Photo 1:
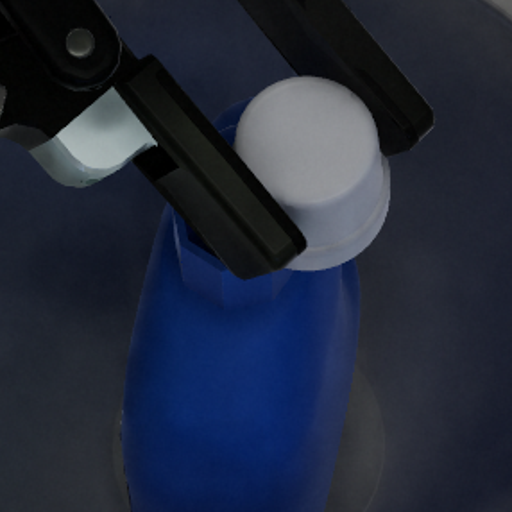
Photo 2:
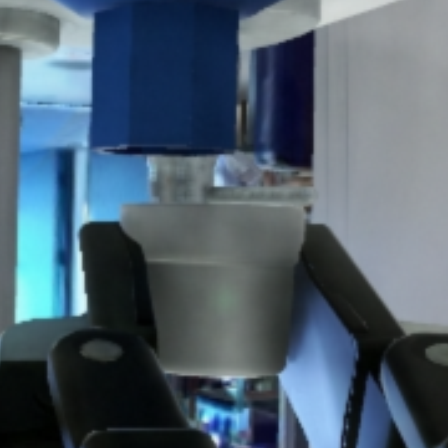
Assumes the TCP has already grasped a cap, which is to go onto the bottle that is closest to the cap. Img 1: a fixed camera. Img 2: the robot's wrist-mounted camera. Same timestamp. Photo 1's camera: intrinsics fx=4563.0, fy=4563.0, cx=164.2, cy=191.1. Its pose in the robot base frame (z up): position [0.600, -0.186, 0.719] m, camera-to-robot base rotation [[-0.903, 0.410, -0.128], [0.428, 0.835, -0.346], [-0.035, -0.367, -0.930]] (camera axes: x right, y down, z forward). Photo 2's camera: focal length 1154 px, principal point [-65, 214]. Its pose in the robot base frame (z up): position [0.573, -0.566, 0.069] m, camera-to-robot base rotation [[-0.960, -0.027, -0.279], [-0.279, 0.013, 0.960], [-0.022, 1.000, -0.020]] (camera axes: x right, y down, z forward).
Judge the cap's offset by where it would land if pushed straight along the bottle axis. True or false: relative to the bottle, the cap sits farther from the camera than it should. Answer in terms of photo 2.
True
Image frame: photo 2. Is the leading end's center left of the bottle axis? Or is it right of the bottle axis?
Right
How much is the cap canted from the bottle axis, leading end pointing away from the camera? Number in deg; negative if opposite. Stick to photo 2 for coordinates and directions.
0
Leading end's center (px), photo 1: [307, 194]
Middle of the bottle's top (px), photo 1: [235, 210]
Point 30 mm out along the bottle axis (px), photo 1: [231, 138]
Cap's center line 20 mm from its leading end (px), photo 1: [306, 146]
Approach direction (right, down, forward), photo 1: [0.04, 0.37, 0.93]
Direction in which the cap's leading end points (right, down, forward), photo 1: [0.03, 0.36, 0.93]
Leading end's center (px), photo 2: [210, 205]
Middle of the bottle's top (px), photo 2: [163, 152]
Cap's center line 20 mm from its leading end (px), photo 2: [207, 347]
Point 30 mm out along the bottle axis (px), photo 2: [159, 375]
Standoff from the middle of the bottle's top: 7 mm
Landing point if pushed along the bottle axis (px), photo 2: [211, 157]
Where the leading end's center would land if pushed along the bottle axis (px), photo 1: [307, 210]
